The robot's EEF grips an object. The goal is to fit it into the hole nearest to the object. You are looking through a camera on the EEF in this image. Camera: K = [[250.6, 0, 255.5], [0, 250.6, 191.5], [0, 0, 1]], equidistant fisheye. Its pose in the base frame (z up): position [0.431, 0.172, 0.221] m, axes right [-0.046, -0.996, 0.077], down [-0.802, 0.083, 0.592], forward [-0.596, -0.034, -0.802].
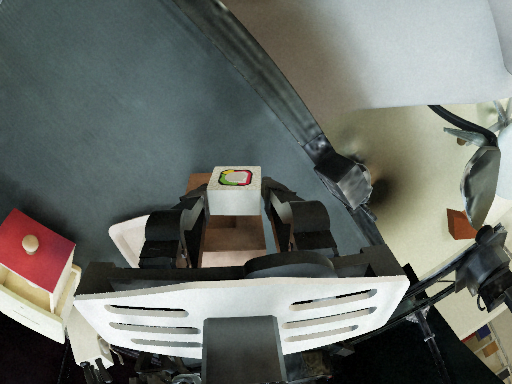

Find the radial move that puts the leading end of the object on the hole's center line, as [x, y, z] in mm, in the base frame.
[0.9, 20.4, -4.7]
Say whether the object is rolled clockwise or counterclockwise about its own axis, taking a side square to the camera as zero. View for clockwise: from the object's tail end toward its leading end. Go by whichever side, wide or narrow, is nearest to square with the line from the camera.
clockwise
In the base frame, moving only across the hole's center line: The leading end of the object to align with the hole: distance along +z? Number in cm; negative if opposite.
-0.47
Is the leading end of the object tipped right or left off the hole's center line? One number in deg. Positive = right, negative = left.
0
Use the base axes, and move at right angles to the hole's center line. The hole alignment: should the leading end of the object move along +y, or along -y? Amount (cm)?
+y, 2.04 cm
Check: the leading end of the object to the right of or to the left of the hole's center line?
right
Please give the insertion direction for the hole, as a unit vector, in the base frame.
[-1.00, 0.04, 0.00]
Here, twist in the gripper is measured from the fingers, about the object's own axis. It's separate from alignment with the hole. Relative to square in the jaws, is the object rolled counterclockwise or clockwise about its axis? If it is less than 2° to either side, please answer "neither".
clockwise
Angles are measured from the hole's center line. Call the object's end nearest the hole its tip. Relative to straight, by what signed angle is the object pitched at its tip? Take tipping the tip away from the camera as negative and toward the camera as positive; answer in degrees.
+6°
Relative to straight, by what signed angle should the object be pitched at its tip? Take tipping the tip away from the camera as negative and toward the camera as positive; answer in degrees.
-6°
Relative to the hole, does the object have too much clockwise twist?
Yes.
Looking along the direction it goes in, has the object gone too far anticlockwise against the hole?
No
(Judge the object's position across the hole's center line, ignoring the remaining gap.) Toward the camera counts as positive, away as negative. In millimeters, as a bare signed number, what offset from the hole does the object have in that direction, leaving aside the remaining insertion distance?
6.4
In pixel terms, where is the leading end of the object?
[236, 201]
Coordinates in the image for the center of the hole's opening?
[213, 212]
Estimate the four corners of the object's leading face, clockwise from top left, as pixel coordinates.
[217, 189], [260, 189], [260, 215], [209, 215]
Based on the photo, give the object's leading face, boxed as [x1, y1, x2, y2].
[209, 189, 260, 215]
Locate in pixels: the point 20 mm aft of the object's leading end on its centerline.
[235, 178]
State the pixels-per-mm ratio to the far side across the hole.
0.8
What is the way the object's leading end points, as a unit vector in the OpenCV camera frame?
[0.01, 0.86, 0.51]
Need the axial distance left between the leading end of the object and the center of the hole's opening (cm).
1.39 cm
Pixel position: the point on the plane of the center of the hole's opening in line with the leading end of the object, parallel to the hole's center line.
[237, 215]
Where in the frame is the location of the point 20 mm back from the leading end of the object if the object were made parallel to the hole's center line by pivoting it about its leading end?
[235, 180]
